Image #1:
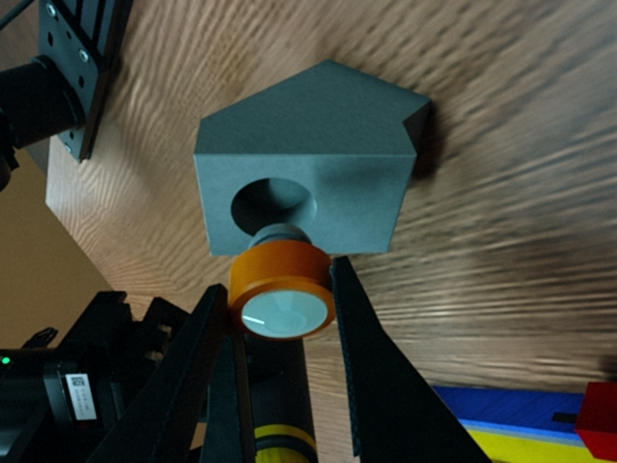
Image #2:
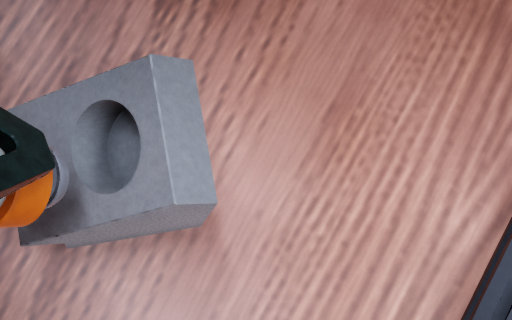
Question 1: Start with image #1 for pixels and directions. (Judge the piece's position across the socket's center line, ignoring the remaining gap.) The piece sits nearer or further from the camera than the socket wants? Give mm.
Nearer, 10.3 mm.

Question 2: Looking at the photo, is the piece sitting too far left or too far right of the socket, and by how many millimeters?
Too far right, 2.1 mm

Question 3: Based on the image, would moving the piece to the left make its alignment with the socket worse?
No

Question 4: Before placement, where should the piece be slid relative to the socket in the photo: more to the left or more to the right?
It should be slid more to the left.
